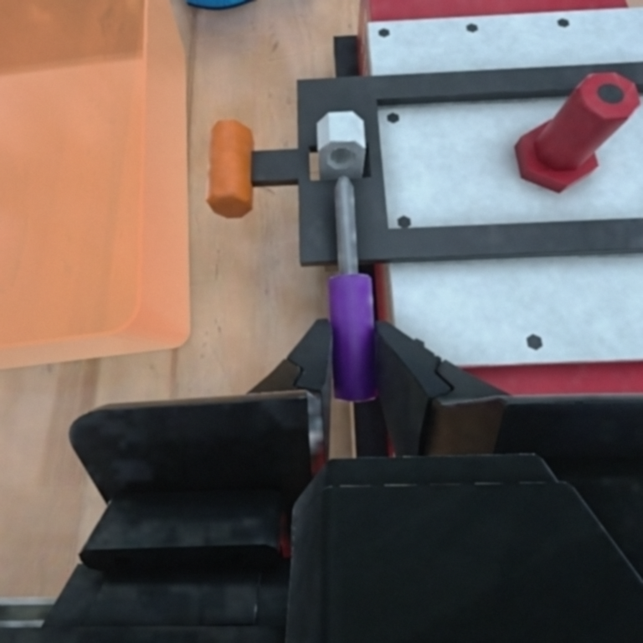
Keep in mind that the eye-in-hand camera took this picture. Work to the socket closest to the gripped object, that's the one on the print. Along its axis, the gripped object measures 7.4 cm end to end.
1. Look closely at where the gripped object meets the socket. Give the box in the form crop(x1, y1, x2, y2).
crop(270, 110, 440, 280)
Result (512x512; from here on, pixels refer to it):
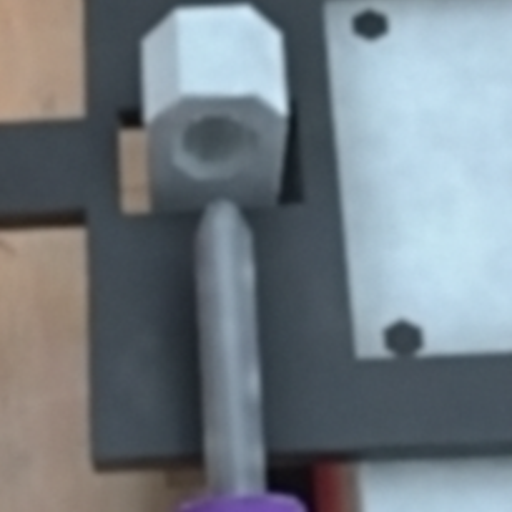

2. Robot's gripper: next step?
Swing the gripped object's tail end 11° nearer to the camera, pivoting on its leading end. Shift the gripped object 1.6 mm further from the camera. Then push it straight in.
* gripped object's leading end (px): (221, 204)
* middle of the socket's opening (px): (215, 147)
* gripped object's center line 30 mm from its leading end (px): (235, 468)
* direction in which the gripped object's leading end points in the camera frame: [-0.05, -1.00, 0.05]
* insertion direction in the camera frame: [-0.03, -0.97, 0.24]

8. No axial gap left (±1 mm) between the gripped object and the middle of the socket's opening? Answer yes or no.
no
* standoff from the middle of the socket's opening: 8.9 mm
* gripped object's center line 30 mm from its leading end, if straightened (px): (234, 450)
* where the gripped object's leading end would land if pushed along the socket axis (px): (217, 137)
